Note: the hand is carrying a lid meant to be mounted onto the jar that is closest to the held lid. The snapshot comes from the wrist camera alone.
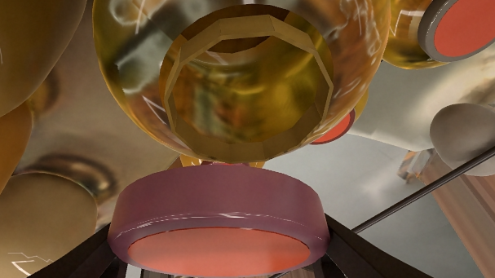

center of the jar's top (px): (247, 111)
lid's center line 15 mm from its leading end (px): (218, 258)
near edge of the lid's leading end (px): (205, 164)
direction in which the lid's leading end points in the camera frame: [0.00, -0.82, 0.57]
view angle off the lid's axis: 68.4°
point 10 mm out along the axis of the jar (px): (250, 129)
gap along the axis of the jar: 29.5 mm
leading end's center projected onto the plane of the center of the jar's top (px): (216, 155)
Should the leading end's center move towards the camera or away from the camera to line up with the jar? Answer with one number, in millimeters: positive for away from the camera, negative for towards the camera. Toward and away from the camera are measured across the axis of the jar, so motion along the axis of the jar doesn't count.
-23.3
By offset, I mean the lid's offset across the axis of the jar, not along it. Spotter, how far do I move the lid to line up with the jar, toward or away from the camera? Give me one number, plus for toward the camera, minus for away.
+23.3 mm
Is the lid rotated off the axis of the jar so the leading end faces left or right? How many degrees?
right, 2.7°
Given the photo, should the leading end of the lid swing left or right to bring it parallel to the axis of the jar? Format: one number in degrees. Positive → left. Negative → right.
2.7
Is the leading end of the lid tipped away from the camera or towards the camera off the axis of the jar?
towards
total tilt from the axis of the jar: 8.9°
